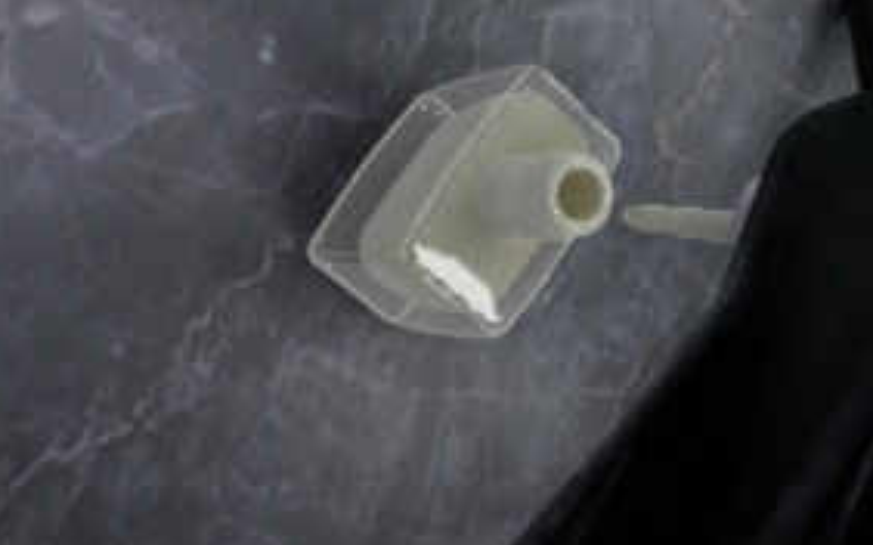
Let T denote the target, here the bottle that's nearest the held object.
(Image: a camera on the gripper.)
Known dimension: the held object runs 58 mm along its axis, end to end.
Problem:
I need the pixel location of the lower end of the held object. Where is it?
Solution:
(630, 215)

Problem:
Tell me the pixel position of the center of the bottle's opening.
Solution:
(580, 194)

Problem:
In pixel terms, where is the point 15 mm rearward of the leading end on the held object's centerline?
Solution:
(708, 224)

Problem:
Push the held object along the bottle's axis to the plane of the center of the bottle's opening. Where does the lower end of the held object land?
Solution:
(594, 217)

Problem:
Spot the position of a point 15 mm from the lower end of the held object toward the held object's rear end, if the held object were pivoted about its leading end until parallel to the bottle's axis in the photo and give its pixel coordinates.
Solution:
(708, 211)

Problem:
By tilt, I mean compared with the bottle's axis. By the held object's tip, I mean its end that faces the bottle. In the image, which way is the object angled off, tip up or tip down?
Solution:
Tip up

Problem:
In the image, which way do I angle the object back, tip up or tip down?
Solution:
Tip down

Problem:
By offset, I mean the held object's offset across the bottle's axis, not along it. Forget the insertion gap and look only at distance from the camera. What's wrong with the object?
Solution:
Too far from the camera.

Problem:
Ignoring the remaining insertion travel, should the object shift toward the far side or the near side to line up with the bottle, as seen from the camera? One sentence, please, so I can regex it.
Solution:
It should shift toward the near side.
